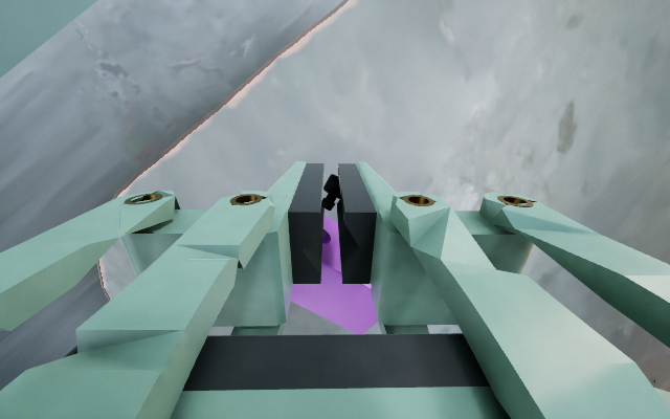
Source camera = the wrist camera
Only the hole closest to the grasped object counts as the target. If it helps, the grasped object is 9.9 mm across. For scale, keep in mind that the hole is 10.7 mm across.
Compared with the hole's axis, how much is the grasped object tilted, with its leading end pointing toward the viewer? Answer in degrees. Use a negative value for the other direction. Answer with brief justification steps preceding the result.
If it were straight, the grasped object would be seen about 62° from end-on
It's seen about 85° from end-on
Its rear end leans 85 - 62 = 23° away from the viewer, so its leading end points toward the viewer
=> 23
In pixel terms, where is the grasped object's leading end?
(325, 208)
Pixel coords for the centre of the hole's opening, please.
(320, 234)
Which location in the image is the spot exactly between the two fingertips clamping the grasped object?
(330, 189)
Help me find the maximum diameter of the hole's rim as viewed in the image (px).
24
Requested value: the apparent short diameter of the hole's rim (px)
13
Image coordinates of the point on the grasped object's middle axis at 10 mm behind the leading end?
(336, 187)
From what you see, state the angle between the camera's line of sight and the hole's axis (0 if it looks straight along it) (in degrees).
56
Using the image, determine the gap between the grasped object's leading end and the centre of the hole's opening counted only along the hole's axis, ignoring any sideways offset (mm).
12.6
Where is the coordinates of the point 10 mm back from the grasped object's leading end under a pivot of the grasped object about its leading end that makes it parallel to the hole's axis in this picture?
(337, 190)
